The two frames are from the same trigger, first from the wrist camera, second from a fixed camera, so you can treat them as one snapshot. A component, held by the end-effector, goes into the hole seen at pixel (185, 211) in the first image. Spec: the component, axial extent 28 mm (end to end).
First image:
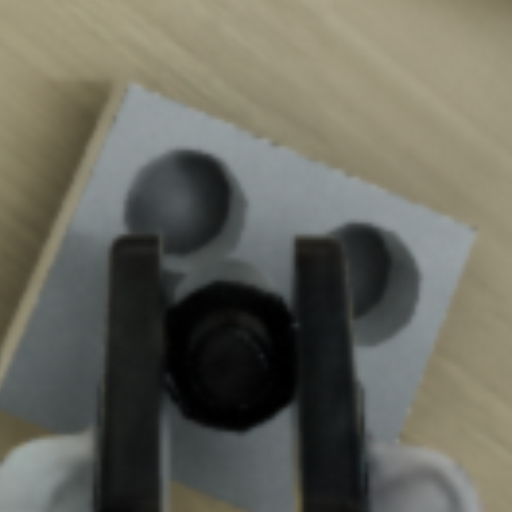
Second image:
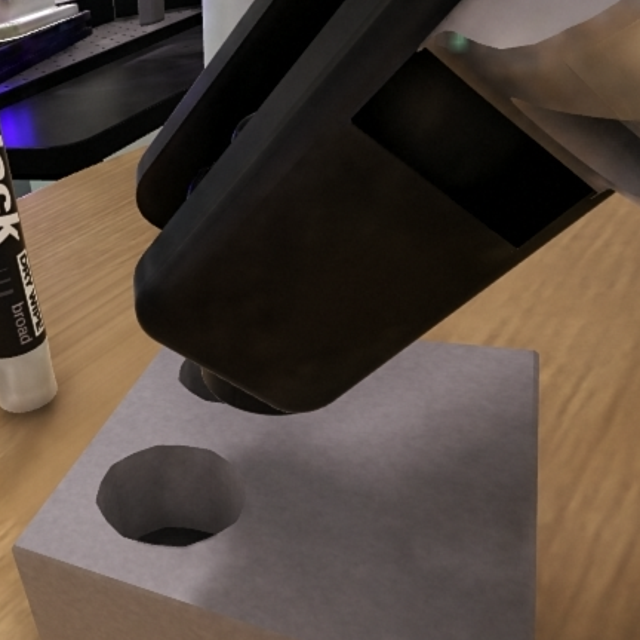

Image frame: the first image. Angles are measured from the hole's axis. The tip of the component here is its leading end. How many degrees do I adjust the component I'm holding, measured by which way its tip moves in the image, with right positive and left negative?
-7°

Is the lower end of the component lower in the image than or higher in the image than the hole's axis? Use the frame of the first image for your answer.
lower

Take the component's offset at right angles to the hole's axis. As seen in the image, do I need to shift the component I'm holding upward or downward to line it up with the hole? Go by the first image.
upward

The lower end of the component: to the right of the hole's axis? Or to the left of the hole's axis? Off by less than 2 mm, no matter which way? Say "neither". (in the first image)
right
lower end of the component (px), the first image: (227, 315)
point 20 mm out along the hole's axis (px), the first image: (201, 228)
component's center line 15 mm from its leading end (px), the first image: (229, 341)
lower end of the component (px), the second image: (272, 369)
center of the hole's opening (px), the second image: (169, 491)
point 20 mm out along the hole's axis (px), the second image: (157, 360)
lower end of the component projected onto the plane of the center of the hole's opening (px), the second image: (269, 463)
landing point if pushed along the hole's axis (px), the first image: (213, 295)
